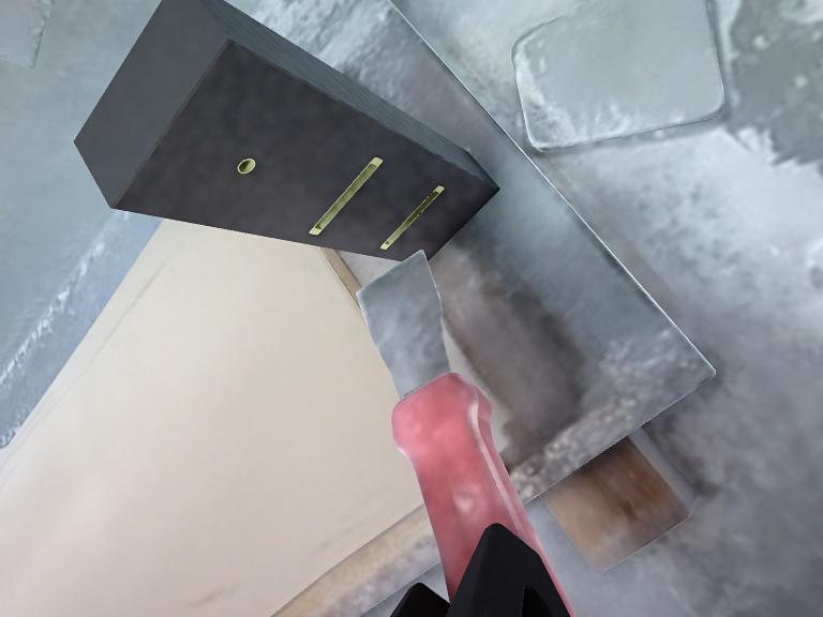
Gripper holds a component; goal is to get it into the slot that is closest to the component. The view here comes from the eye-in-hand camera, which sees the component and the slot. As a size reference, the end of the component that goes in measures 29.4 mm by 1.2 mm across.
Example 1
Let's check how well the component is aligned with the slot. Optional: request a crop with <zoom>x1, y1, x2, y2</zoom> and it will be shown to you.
<zoom>240, 10, 750, 520</zoom>
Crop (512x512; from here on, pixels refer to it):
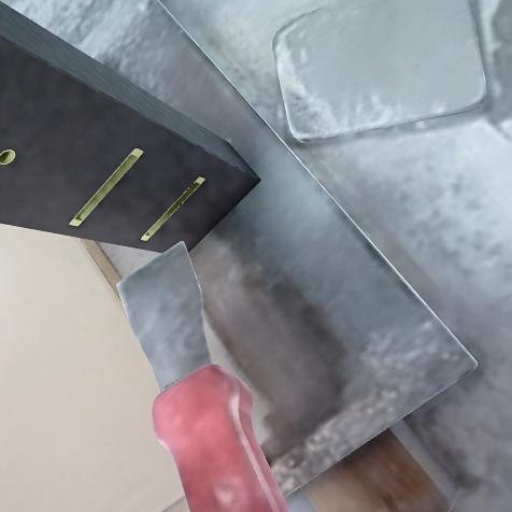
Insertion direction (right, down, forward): [-0.56, -0.76, 0.33]
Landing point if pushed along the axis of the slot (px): [102, 199]
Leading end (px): [149, 262]

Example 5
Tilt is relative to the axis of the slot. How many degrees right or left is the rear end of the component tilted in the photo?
11° left.

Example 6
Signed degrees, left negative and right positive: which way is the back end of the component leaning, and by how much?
-11°
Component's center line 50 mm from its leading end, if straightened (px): [232, 375]
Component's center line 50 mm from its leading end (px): [186, 369]
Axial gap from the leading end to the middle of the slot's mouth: 31.7 mm

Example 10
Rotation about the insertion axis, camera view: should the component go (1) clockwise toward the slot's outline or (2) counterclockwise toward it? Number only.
2
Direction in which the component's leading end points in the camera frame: [-0.25, -0.68, 0.69]
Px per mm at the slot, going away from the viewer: 1.5

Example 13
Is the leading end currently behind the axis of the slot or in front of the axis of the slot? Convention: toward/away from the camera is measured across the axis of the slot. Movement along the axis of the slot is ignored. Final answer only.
Behind

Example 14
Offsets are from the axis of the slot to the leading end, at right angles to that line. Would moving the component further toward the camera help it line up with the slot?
Yes

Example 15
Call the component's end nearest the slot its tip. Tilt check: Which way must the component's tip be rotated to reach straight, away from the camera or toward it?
The tip must be rotated 25° toward the camera.

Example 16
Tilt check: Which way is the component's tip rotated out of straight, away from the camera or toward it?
The tip is rotated 25° away from the camera.
